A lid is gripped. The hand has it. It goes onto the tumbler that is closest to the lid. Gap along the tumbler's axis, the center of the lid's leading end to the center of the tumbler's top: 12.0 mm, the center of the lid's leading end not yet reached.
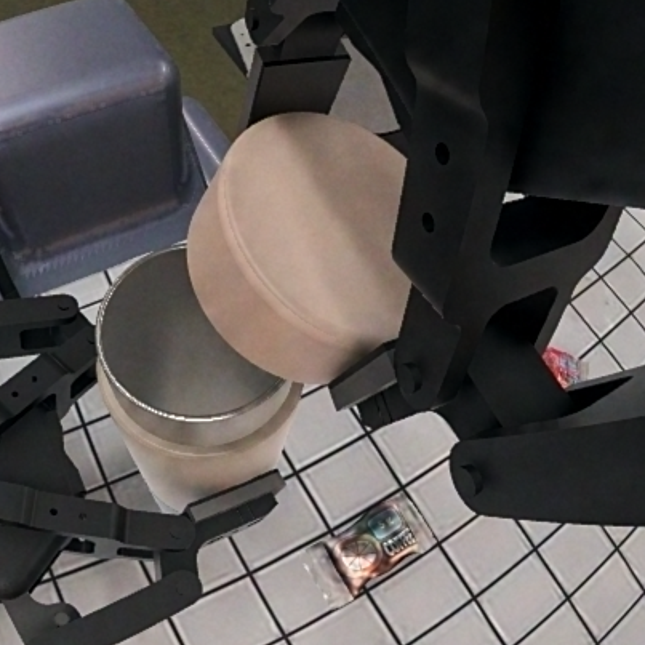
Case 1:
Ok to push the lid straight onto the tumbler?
Not yet. Swing the lid's top 20° left and 6° away from the camera, pivoting on its bottom. Move the lid 26.5 mm left and 12.4 mm towards the camera. Then slide it straight on.
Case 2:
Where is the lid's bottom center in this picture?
(303, 267)
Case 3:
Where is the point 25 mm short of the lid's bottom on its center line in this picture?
(352, 217)
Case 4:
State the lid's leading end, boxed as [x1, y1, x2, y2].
[186, 168, 402, 385]
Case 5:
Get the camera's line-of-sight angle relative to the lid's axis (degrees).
39°
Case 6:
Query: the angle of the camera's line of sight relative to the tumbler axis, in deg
30°
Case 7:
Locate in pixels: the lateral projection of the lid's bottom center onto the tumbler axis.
(196, 298)
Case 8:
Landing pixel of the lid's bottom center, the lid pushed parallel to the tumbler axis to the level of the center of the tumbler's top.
(298, 292)
